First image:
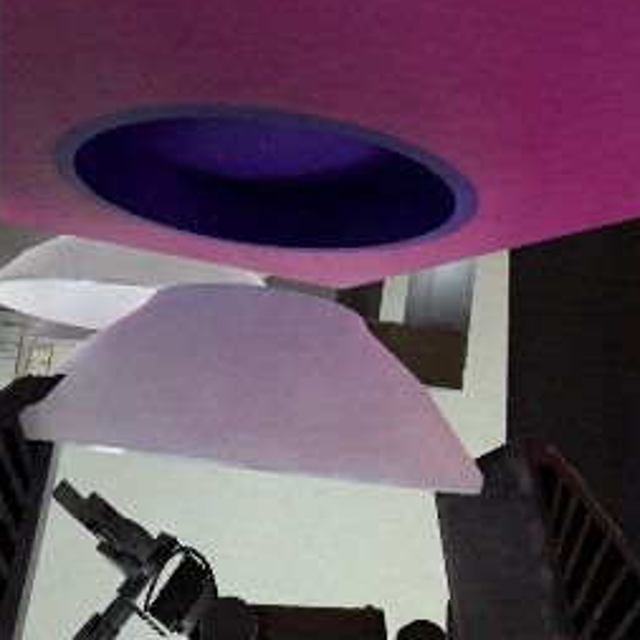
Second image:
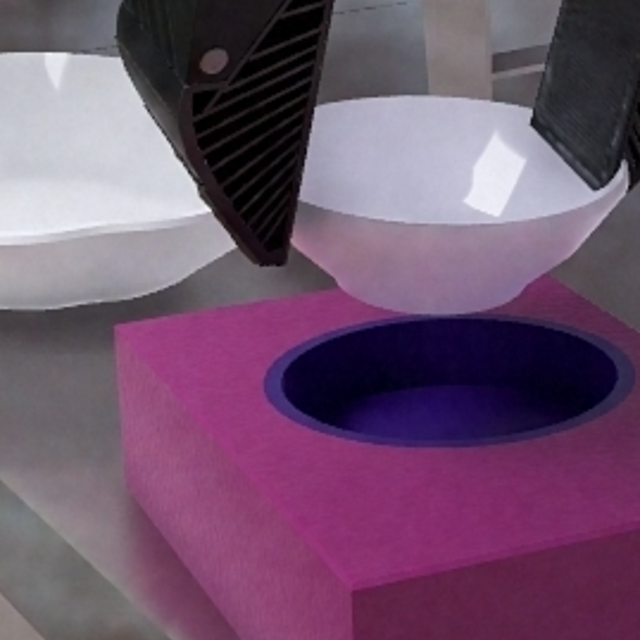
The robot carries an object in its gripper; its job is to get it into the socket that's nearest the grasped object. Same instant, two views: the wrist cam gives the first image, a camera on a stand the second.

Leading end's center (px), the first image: (256, 315)
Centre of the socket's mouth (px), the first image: (262, 200)
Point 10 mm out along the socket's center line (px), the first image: (255, 257)
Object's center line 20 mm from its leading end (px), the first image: (242, 439)
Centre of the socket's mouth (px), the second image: (449, 375)
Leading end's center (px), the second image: (430, 276)
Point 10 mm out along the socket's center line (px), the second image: (447, 324)
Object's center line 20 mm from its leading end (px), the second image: (434, 175)
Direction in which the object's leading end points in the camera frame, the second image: [-0.03, 0.94, 0.34]
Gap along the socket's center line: 19.2 mm
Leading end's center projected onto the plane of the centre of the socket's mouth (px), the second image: (433, 373)
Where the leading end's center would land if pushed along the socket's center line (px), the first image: (269, 206)
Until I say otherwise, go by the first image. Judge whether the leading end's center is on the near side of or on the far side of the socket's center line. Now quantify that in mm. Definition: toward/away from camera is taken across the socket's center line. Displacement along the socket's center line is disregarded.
Far side, 2.9 mm
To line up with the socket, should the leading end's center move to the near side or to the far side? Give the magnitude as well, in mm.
Near side, 2.9 mm
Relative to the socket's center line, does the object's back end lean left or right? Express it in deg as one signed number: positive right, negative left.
0.1
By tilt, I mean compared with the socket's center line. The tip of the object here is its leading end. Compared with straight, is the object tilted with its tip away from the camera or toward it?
It's tilted with its tip away from the camera.
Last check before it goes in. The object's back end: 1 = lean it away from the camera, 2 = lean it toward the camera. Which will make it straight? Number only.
1
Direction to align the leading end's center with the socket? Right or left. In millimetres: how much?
Left, 1.3 mm
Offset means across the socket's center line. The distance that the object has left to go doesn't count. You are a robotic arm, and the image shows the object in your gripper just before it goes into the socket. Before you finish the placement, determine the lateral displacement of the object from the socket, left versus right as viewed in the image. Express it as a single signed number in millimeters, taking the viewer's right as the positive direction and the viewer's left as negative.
+1.3 mm
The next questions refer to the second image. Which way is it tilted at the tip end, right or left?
left
